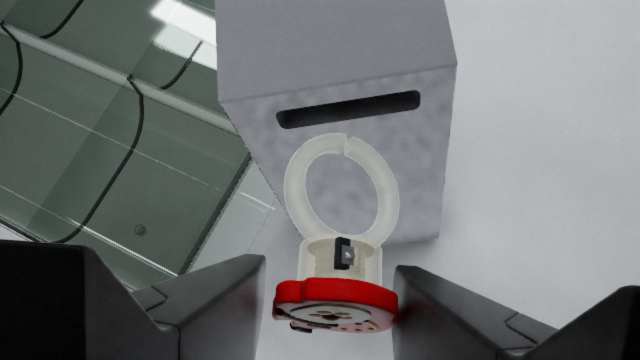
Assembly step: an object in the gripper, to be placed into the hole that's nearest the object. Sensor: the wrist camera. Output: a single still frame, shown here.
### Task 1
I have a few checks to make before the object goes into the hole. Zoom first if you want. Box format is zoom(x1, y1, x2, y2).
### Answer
zoom(150, 20, 490, 360)
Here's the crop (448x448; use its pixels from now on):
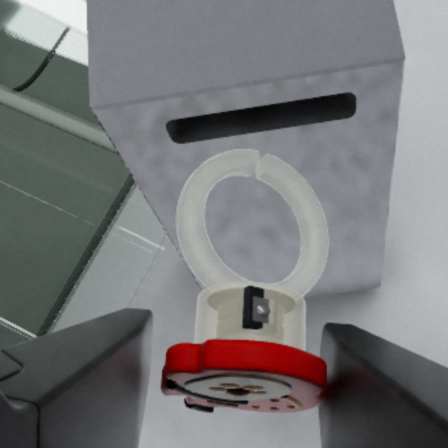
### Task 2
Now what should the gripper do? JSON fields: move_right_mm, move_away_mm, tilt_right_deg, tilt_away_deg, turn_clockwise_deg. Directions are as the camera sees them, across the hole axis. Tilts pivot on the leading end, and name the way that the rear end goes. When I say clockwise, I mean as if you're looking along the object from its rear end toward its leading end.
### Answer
{"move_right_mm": 1.1, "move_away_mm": -5.7, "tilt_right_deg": 9, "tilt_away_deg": 2, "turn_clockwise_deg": -35}
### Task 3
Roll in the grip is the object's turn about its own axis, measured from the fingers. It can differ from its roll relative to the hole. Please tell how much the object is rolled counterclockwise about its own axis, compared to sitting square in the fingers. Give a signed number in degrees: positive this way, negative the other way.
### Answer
-25
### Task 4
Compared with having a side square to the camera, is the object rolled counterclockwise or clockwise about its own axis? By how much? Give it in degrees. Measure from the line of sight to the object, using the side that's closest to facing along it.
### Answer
clockwise, 28°
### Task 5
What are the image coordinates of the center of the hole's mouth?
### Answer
[261, 119]
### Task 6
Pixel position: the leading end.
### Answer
[258, 154]
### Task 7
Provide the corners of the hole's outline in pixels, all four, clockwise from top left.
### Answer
[162, 121], [356, 90], [356, 117], [173, 145]
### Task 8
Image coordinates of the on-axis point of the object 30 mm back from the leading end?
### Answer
[248, 361]
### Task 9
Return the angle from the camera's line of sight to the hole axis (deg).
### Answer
61°
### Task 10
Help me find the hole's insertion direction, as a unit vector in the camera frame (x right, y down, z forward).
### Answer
[-0.09, -0.92, 0.39]
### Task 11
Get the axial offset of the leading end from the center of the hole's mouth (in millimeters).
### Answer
3 mm
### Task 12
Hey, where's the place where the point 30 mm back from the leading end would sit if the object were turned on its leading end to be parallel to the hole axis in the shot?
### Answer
[283, 361]
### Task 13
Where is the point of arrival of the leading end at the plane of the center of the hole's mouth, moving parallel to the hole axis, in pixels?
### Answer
[256, 139]
